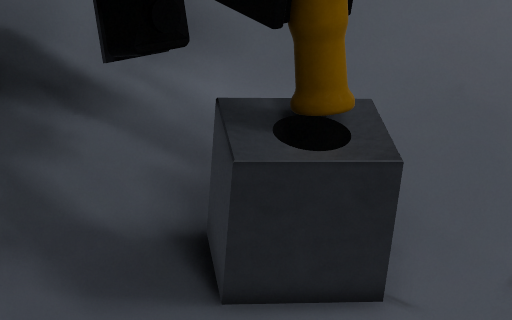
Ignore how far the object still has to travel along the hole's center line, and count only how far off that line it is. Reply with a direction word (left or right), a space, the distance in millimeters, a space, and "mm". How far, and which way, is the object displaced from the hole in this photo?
right 2.5 mm
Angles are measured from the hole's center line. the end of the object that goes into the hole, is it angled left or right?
right
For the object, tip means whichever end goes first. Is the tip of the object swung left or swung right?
It's swung right.
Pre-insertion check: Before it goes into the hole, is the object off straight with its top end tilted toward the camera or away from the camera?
Its top end is tilted 13° away from the camera.
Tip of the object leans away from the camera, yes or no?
No
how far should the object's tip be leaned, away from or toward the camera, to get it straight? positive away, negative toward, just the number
+13°
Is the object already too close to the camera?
No
